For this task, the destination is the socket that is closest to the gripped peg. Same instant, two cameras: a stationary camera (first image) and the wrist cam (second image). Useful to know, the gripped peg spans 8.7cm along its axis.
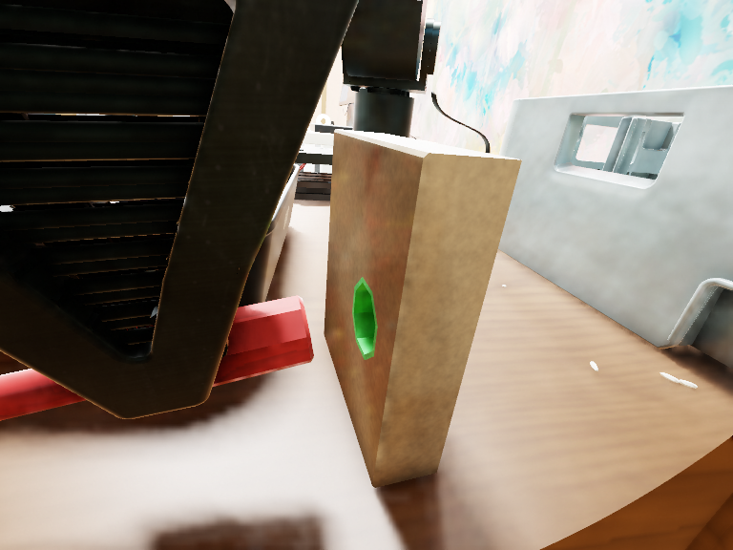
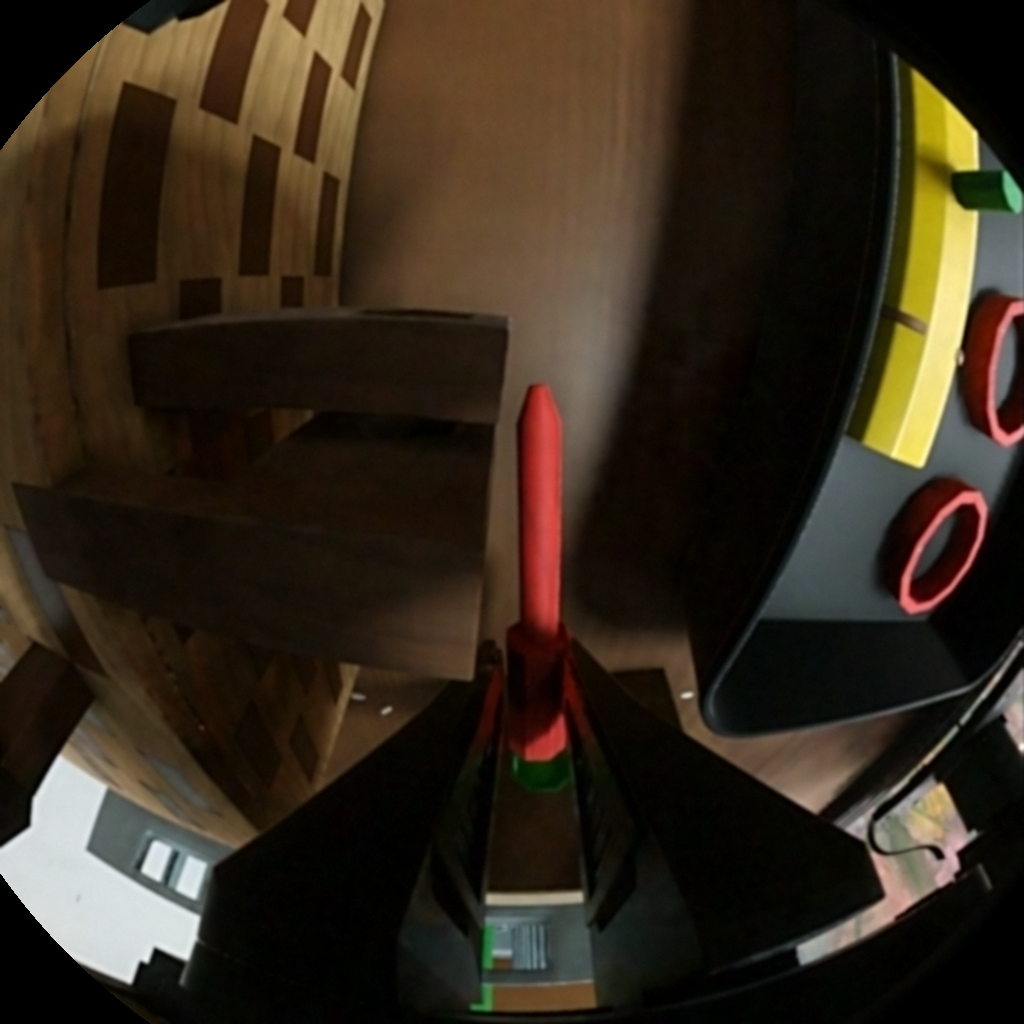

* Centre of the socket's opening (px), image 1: x=363, y=318
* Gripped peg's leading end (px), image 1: x=308, y=328
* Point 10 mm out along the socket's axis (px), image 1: x=321, y=322
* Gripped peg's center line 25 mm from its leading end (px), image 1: x=185, y=356
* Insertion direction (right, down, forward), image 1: [0.95, -0.04, 0.30]
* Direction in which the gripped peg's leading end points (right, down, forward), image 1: [0.96, -0.19, 0.23]
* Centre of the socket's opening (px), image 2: x=543, y=763
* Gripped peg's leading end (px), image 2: x=536, y=741
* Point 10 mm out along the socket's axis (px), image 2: x=544, y=747
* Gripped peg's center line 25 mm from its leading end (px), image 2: x=537, y=671
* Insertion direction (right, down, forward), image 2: [0.03, 0.88, 0.48]
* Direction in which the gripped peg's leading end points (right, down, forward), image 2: [0.02, 0.95, 0.32]
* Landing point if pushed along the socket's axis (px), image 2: x=536, y=764
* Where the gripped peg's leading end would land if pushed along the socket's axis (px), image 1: x=366, y=323
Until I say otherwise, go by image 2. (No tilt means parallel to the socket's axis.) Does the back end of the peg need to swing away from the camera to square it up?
No
